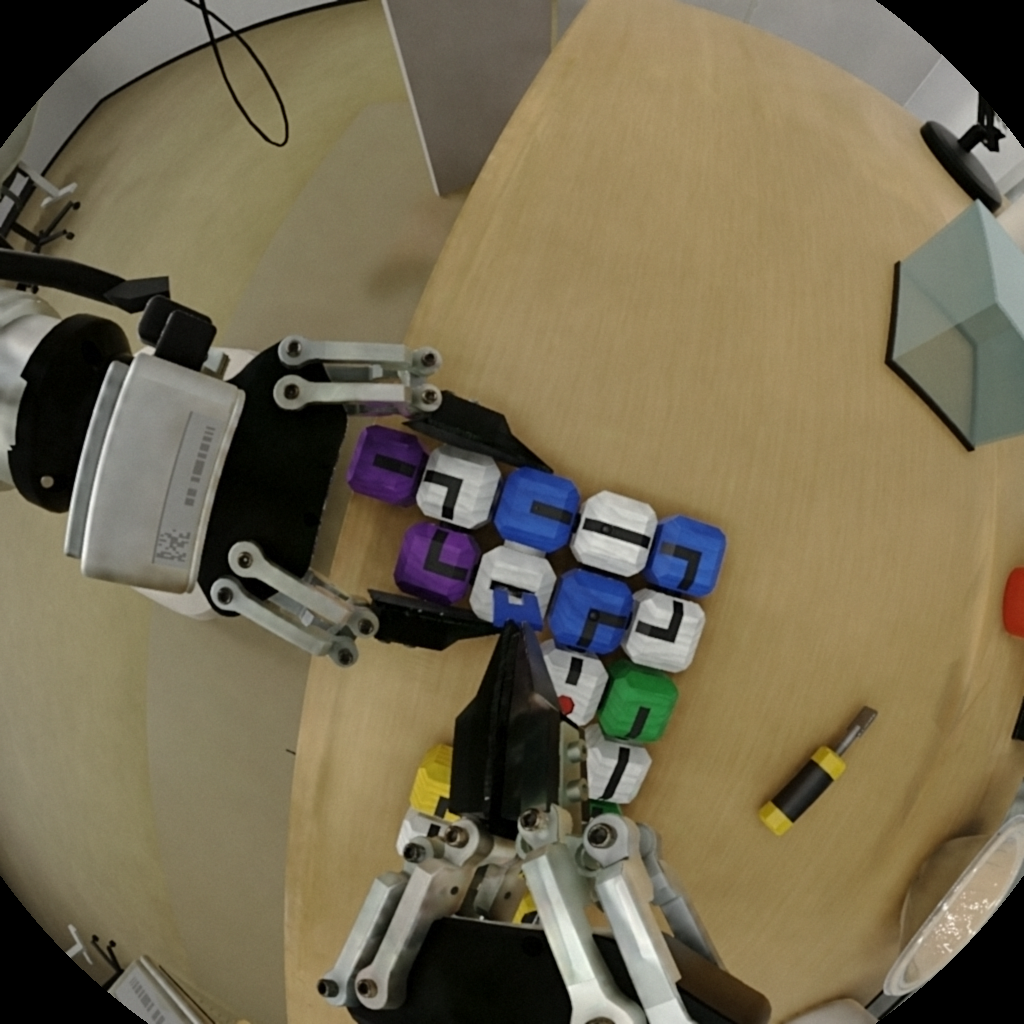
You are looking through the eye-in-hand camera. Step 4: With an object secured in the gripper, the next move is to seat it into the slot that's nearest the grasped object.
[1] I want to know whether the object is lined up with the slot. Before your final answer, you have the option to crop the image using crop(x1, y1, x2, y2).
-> crop(470, 550, 570, 650)
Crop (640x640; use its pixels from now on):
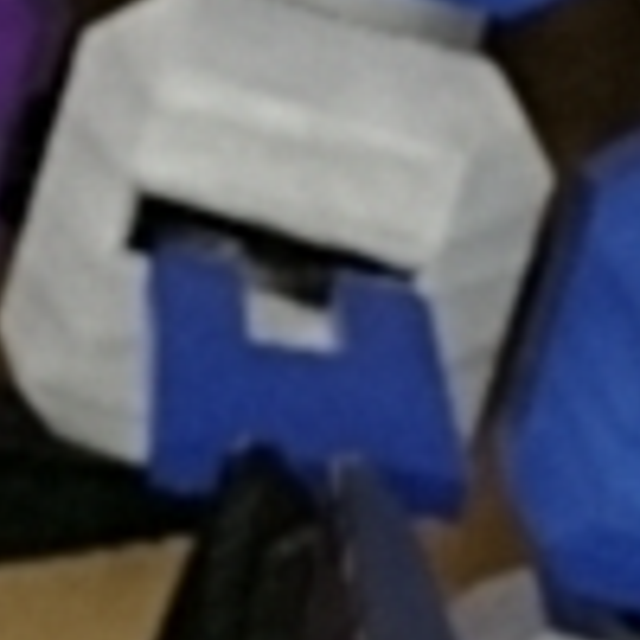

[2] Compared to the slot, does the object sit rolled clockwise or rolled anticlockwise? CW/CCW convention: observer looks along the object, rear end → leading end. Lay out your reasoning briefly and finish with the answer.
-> Across its leading end, its midline runs from (150, 252) to (412, 289)
Matched to the slot, that would run from (154, 239) to (408, 301)
So it's rolled about 6° anticlockwise
=> Anticlockwise

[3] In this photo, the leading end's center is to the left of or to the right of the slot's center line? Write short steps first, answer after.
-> Leading end at (282, 271), slot at (268, 262)
Gap along the axis ≈ 3.0 mm
Pushed straight in, it lands at (284, 265)
Its miss has a component of 15.4 px to the right
Scale that way ≈ 17.35 px/mm
Offset = 15.4 / 17.35 = 0.9 mm
=> Right

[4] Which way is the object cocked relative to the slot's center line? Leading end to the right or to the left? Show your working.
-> Leading end at (282, 271)
20 mm back along its center line: (307, 460)
If it were straight, that would be at (269, 317)
The difference has a component of 37.4 px to the right
At about 20.11 px/mm, that's 37.4 / 20.11 = 1.9 mm
Its rear end leans asin(1.9 / 20) = 5° that way, so its leading end points to the left
=> Left

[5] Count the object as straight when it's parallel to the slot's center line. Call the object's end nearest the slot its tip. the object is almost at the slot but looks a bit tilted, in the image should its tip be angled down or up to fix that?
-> its tip should be angled down.

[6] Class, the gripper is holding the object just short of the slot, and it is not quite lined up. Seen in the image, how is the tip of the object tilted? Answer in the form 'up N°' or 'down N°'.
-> up 22°

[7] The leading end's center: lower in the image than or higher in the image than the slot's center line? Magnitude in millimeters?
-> Lower, 0.2 mm

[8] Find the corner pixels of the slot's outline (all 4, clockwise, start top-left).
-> (140, 187), (418, 272), (398, 336), (120, 251)

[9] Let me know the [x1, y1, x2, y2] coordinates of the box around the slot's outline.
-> [120, 187, 418, 336]

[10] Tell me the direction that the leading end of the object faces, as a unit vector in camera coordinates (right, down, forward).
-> [-0.06, -0.31, 0.95]
